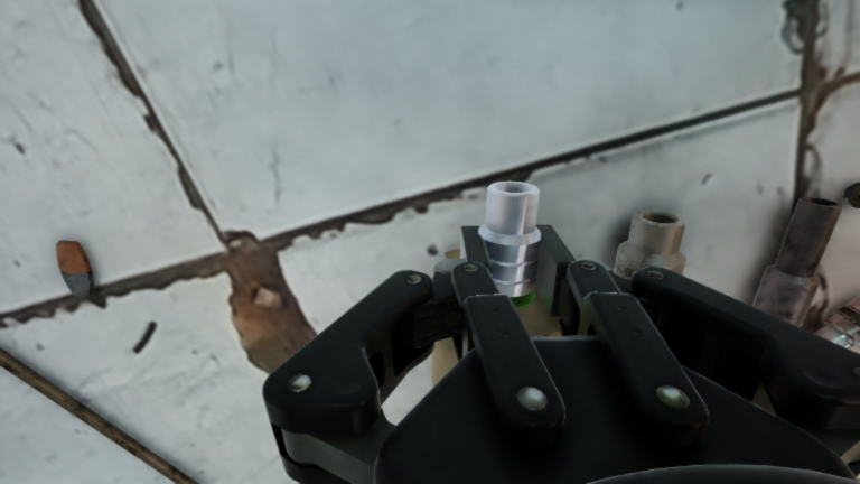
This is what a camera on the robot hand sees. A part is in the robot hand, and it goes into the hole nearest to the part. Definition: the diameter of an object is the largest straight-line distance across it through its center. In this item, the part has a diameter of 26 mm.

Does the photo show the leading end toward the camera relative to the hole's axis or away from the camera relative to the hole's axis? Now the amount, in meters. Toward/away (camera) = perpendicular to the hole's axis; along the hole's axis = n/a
0.003 m toward
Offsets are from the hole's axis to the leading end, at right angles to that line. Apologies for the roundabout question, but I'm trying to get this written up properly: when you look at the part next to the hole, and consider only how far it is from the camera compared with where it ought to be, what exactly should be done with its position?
Move it farther from the camera
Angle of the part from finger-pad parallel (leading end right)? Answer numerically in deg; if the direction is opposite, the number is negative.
0
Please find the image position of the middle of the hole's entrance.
(503, 290)
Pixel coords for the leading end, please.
(505, 282)
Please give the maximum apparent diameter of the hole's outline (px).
62
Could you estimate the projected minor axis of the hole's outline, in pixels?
31
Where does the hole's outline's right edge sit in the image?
(535, 293)
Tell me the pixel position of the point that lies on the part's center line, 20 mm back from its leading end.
(508, 239)
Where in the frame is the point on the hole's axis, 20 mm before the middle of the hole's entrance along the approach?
(506, 249)
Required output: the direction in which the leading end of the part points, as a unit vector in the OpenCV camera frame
[0.00, 0.92, 0.40]
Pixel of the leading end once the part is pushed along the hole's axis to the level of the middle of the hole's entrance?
(504, 293)
